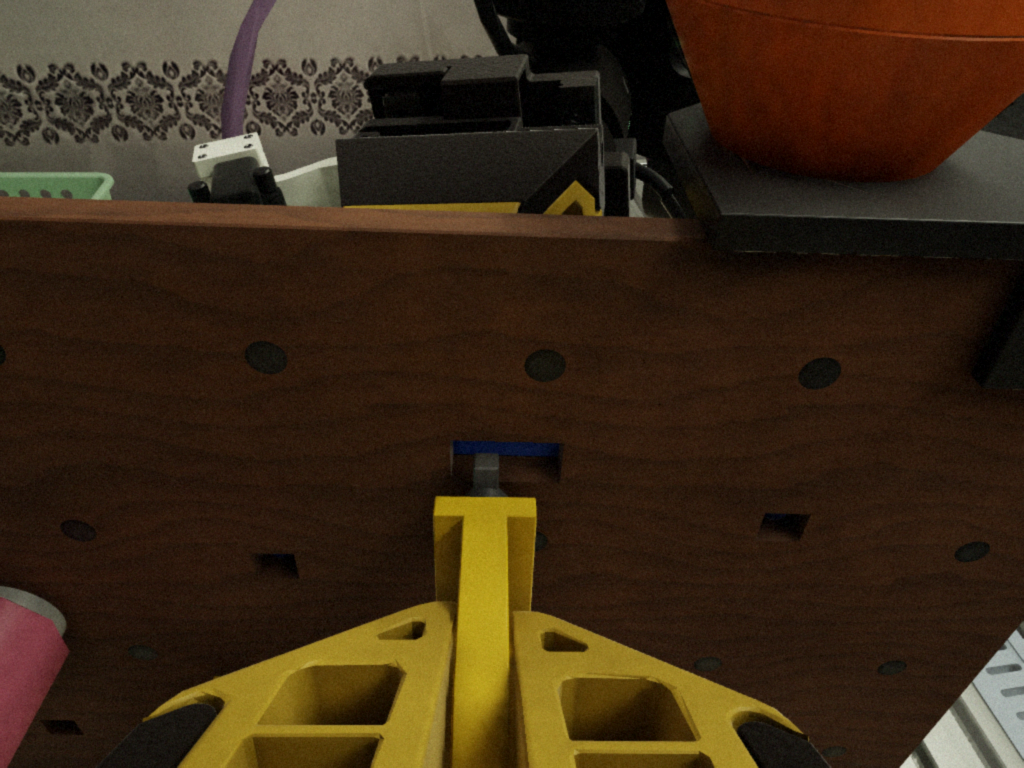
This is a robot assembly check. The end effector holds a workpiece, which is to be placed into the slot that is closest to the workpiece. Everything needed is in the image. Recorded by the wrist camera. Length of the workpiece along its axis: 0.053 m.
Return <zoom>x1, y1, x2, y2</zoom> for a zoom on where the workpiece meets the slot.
<zoom>200, 278, 690, 768</zoom>
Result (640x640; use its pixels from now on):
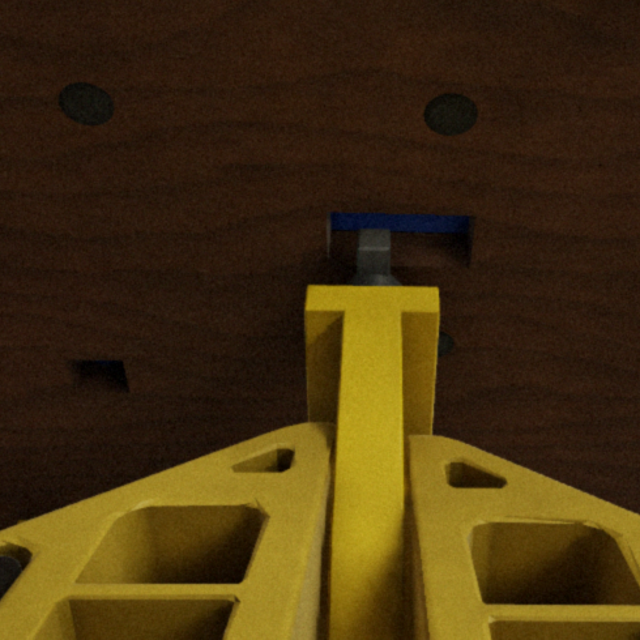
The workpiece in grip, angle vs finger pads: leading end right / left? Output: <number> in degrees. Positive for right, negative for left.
-1
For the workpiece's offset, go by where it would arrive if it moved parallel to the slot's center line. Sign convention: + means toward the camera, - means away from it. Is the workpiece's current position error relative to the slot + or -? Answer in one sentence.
The error is -.
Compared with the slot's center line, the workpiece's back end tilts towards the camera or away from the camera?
Towards
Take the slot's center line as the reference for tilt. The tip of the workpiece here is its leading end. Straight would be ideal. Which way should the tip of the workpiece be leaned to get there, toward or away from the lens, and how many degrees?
Toward the lens, 7°
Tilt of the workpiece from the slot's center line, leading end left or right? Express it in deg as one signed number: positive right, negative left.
-1
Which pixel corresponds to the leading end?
(373, 277)
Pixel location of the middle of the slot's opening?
(400, 240)
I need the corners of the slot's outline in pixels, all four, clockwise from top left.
(327, 212), (474, 216), (469, 266), (328, 263)
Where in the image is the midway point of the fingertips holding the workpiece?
(369, 482)
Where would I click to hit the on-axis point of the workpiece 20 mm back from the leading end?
(370, 400)
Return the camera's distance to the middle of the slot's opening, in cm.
12.0 cm
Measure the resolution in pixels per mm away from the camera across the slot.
5.7
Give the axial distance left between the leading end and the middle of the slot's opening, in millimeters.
1
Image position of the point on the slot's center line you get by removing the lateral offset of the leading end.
(400, 249)
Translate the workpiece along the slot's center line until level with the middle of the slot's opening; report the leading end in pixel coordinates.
(373, 268)
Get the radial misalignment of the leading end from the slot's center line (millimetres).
6
